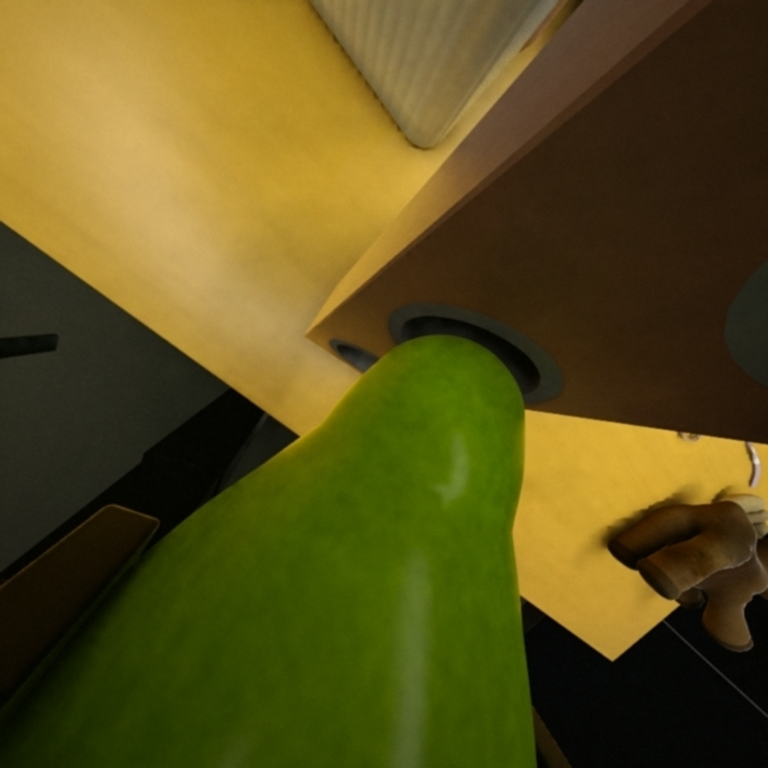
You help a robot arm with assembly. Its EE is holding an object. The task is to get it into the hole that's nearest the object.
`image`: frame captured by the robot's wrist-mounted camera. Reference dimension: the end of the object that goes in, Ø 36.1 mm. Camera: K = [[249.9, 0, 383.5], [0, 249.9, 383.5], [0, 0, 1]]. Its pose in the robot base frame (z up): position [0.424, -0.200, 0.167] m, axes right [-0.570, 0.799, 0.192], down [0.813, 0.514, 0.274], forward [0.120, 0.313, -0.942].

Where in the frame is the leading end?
(466, 351)
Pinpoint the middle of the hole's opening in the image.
(462, 361)
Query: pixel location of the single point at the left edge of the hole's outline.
(400, 334)
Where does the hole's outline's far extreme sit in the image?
(452, 381)
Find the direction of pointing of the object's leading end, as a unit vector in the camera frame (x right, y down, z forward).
[0.47, -0.86, 0.19]
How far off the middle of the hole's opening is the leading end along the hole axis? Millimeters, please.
3.3 mm
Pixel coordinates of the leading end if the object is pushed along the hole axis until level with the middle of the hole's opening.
(473, 338)
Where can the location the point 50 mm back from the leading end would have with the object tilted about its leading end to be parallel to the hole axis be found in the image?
(347, 590)
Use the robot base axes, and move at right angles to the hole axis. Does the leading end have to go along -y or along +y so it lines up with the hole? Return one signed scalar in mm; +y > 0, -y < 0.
+7.2
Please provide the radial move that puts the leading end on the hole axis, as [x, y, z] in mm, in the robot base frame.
[3.6, 7.2, -10.7]
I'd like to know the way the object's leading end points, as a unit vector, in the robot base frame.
[-0.95, -0.01, -0.32]
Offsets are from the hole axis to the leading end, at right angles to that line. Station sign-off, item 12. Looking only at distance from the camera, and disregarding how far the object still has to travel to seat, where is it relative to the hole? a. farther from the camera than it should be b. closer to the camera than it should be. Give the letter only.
b
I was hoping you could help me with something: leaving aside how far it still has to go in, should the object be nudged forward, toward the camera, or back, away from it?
back
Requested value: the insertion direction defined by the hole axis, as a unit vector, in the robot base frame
[-0.95, 0.00, -0.32]
